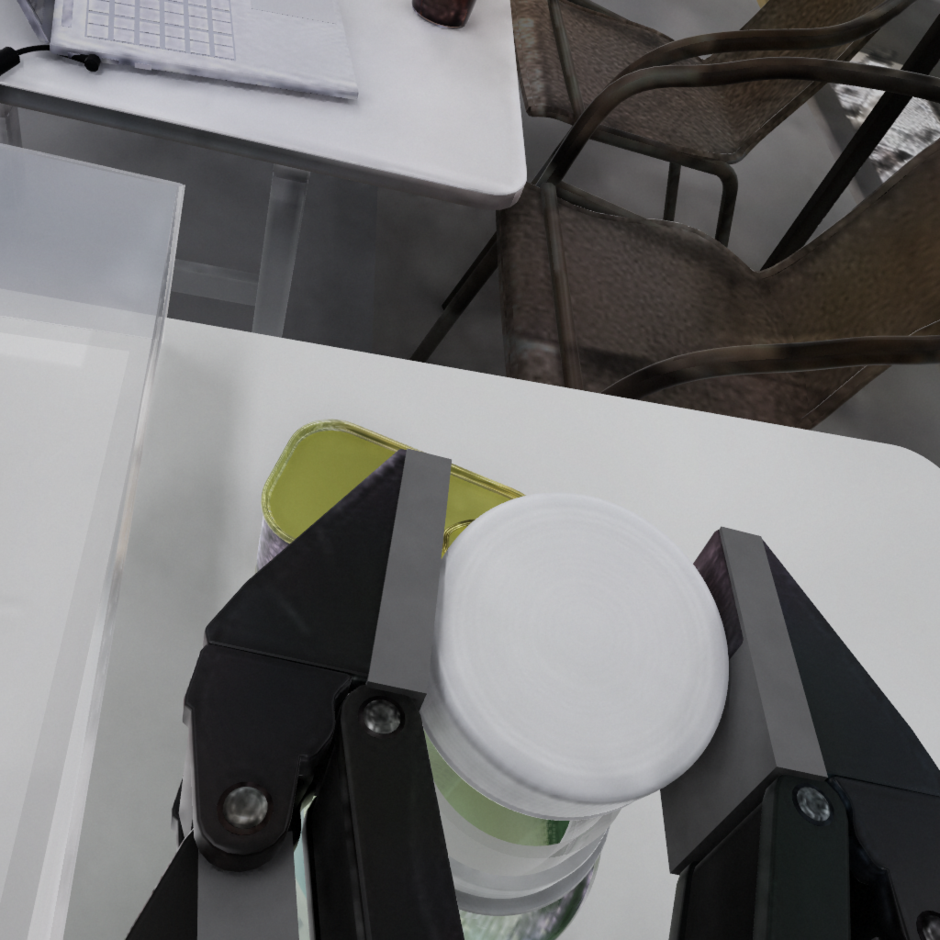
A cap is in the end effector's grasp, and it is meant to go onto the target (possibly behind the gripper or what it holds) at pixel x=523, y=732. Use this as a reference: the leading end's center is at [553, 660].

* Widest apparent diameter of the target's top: 246 px
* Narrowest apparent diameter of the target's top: 211 px
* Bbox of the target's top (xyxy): [407, 624, 634, 859]
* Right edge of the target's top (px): [633, 744]
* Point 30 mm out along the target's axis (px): [606, 642]
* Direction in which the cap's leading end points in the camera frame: [-0.24, 0.47, 0.85]
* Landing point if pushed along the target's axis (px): [507, 714]
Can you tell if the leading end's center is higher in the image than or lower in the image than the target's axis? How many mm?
Higher, 2 mm
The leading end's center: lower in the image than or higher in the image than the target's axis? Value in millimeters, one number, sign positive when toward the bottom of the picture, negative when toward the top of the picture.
-2
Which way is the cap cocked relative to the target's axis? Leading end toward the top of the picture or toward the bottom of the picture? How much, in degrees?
Up, 9 degrees
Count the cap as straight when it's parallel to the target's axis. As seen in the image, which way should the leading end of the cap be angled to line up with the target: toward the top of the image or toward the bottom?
bottom
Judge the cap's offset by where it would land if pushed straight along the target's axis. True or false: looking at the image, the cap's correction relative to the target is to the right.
True
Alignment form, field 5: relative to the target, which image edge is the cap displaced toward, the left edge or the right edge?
Left edge
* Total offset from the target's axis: 3 mm
